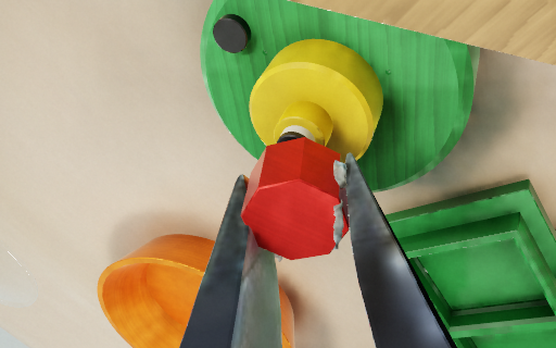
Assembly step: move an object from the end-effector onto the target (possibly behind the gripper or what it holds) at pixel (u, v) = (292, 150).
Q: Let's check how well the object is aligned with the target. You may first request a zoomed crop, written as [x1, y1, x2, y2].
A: [210, 90, 390, 270]
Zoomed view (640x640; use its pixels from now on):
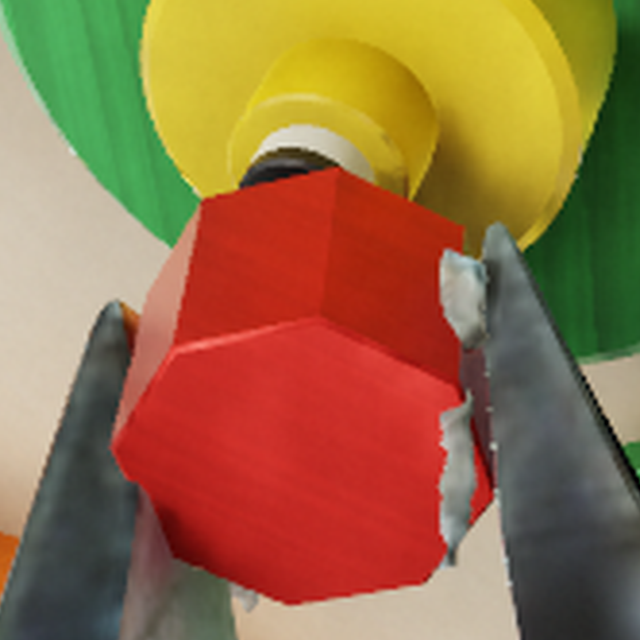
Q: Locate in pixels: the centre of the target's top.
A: (295, 215)
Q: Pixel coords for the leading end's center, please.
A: (322, 310)
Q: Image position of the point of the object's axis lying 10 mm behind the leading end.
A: (309, 417)
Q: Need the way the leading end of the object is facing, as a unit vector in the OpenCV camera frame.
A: [0.11, -0.61, 0.79]
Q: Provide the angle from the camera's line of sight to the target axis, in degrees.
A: 42 degrees
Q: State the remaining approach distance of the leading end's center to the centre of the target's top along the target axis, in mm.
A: 3.1 mm
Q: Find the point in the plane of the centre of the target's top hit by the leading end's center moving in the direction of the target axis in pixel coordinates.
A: (338, 278)
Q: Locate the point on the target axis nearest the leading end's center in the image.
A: (279, 246)
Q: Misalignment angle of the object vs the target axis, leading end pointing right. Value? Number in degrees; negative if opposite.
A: -11
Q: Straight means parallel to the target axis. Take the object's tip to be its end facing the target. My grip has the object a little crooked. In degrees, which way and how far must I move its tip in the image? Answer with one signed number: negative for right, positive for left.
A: -11°
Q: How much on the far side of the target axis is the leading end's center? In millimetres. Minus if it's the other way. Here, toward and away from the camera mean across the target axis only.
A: 3.1
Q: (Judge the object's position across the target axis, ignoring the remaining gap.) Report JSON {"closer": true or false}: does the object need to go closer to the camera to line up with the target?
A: {"closer": true}
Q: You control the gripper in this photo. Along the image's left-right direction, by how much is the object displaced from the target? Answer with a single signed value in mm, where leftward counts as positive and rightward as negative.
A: -4.1 mm
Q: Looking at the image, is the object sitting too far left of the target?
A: No
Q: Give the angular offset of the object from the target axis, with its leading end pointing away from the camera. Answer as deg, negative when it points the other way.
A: 8
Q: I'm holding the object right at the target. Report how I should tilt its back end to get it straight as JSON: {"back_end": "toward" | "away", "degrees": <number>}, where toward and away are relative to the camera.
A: {"back_end": "away", "degrees": 8}
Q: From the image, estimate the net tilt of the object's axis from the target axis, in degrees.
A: 14 degrees
